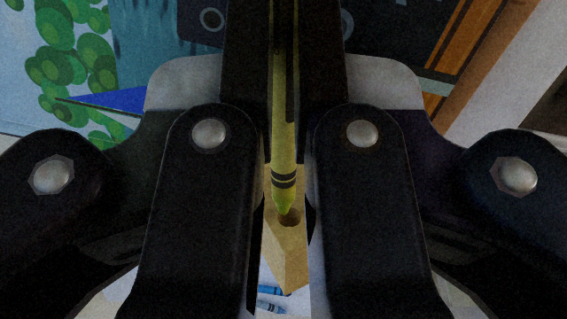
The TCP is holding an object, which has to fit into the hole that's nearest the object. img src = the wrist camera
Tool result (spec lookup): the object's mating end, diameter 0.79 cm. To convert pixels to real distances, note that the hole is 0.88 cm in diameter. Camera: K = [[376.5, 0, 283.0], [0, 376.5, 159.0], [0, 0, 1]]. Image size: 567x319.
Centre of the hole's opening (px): (289, 217)
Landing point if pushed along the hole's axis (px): (283, 216)
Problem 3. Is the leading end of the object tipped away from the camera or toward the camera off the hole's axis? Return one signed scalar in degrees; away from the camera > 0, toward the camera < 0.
+1
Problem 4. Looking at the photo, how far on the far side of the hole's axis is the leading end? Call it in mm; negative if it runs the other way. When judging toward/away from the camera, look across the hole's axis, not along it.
+0.1
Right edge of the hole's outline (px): (301, 217)
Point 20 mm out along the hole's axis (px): (290, 178)
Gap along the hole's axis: 2.3 mm
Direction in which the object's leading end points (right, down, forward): [0.00, 0.71, 0.70]
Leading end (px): (283, 212)
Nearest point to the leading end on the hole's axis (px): (289, 213)
